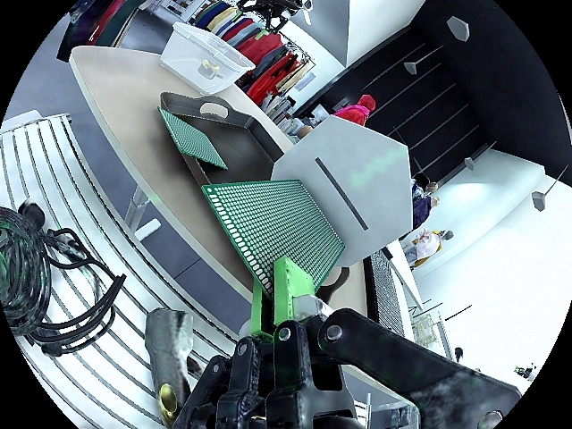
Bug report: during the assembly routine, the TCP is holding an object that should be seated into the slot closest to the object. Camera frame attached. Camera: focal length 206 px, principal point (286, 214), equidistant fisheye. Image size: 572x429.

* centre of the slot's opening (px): (342, 193)
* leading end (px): (322, 213)
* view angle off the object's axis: 20 degrees
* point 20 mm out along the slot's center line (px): (338, 196)
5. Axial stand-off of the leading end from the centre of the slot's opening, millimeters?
Can't tell exactly from nearly end-on: about 0 to 17 mm. A look from the side would help.
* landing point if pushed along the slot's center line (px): (323, 212)
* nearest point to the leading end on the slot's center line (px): (341, 194)
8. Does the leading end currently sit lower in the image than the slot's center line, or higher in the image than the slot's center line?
lower
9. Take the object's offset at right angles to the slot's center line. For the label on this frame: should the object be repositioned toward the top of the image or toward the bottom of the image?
Top
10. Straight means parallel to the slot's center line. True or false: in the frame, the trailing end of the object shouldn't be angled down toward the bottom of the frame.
False
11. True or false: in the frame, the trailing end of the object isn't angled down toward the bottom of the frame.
True
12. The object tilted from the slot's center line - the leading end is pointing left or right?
right
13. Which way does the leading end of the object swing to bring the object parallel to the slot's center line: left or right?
left
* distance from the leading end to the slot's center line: 27 mm
